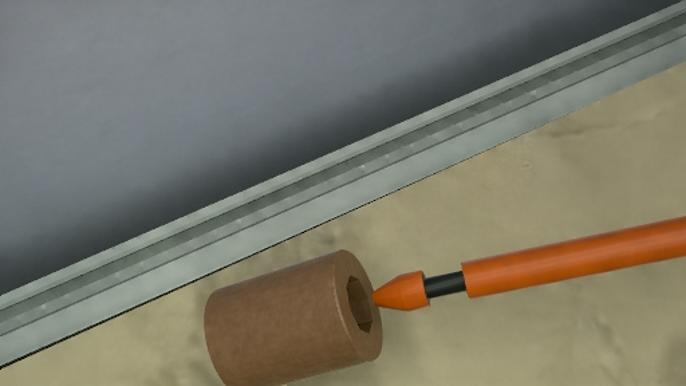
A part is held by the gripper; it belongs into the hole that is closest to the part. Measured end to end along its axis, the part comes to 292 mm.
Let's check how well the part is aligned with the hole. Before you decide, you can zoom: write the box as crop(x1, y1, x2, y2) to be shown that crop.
crop(330, 166, 550, 386)
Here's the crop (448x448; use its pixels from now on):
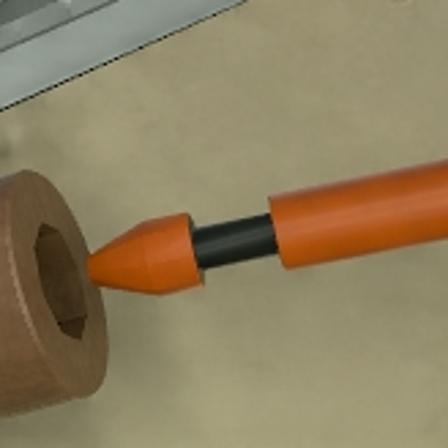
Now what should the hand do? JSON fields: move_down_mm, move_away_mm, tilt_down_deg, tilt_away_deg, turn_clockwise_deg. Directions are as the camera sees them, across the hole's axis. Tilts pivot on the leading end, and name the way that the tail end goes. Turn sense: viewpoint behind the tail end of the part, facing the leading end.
{"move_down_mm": 0.2, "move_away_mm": -0.2, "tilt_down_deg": -5, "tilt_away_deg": -8, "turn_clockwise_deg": 0}
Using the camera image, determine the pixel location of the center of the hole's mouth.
(61, 281)
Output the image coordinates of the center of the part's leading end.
(89, 271)
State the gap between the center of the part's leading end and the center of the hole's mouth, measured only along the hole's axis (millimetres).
4 mm
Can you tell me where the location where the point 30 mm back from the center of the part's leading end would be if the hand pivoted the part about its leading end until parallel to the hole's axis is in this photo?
(315, 205)
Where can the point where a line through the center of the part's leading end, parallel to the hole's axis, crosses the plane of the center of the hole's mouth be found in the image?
(61, 279)
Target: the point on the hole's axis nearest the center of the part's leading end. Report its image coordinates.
(89, 273)
